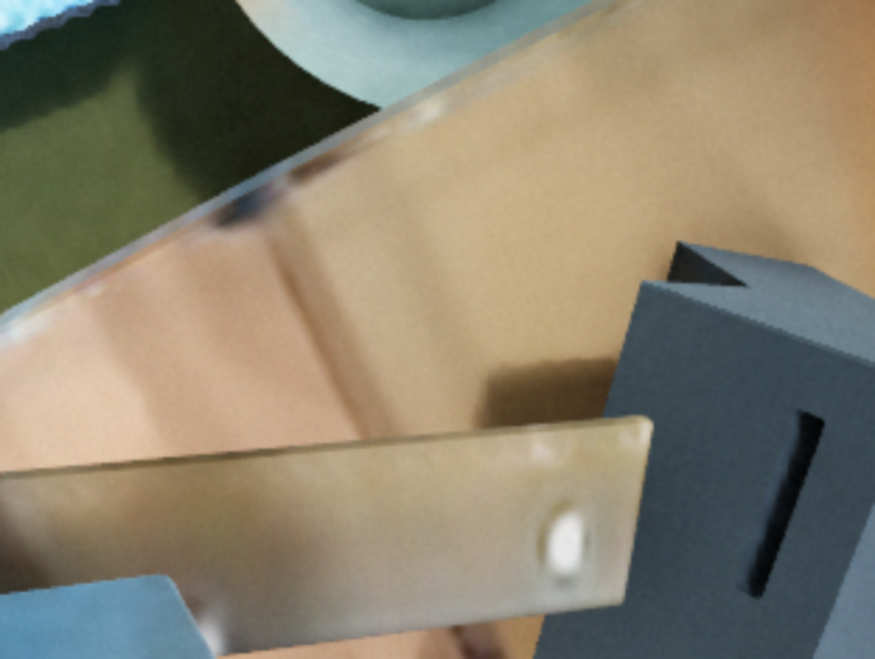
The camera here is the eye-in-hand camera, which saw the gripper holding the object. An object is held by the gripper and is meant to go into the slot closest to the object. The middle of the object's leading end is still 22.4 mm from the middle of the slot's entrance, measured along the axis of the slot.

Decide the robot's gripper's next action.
Swing the object's back end 20° towards the camera, pivoting on its leading end. Move the object 0.5 mm down in the image and 0.6 mm away from the camera. Then slide it straight in.
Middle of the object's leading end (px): (634, 512)
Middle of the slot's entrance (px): (777, 506)
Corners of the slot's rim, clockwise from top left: (795, 407), (826, 420), (760, 601), (732, 586)
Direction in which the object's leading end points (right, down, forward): [0.97, -0.10, 0.22]
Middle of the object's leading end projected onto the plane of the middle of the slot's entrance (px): (781, 501)
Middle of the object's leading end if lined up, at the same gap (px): (630, 518)
